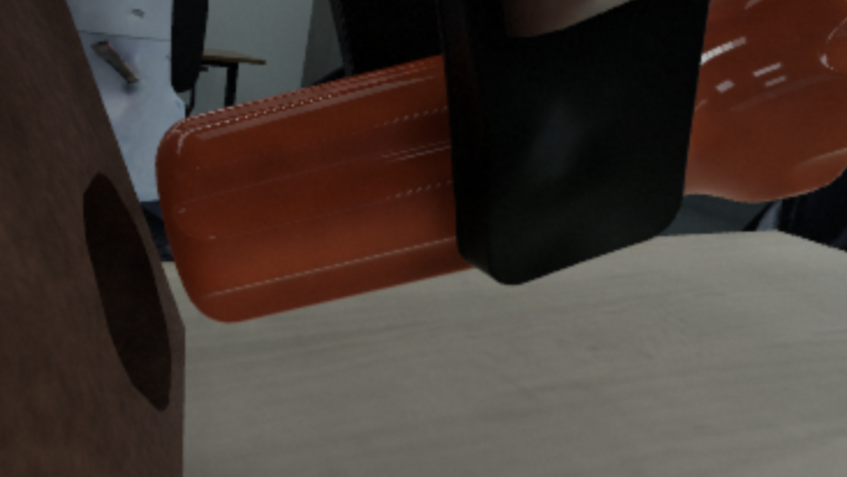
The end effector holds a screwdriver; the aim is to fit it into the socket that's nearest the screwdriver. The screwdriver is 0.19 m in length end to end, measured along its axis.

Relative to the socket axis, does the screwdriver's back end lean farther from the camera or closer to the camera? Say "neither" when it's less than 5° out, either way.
neither
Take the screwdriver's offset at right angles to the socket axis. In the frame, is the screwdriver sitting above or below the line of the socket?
Above
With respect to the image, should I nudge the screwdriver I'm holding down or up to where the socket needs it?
down
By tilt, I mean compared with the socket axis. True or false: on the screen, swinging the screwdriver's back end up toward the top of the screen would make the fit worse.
False
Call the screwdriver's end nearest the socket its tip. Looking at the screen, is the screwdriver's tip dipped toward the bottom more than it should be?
No
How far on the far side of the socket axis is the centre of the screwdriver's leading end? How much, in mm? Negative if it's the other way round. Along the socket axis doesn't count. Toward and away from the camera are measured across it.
-0.3
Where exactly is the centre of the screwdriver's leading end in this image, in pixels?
(174, 231)
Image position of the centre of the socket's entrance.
(134, 291)
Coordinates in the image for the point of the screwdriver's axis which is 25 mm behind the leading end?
(347, 190)
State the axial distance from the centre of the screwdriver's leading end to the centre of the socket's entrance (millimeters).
7.9
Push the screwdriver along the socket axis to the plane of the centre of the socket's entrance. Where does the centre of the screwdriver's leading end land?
(121, 246)
